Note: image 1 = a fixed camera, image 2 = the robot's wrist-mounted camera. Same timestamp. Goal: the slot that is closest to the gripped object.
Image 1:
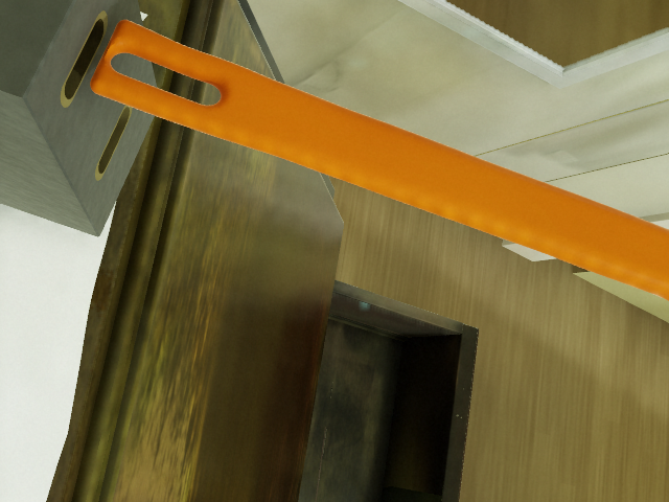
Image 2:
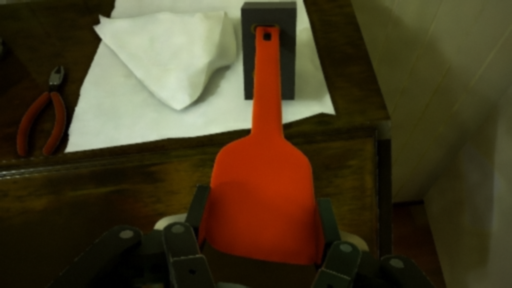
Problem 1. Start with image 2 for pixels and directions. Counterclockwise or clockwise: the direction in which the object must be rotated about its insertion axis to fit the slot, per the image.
counterclockwise
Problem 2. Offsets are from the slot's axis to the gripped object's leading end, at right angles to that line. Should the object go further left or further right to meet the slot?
left
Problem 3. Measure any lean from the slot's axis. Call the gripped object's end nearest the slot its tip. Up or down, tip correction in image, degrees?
Down 10°
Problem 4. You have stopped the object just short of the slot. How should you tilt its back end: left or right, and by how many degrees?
Left, 3°
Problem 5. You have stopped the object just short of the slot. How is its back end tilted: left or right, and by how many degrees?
Right, 3°
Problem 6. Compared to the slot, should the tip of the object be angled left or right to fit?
Right.
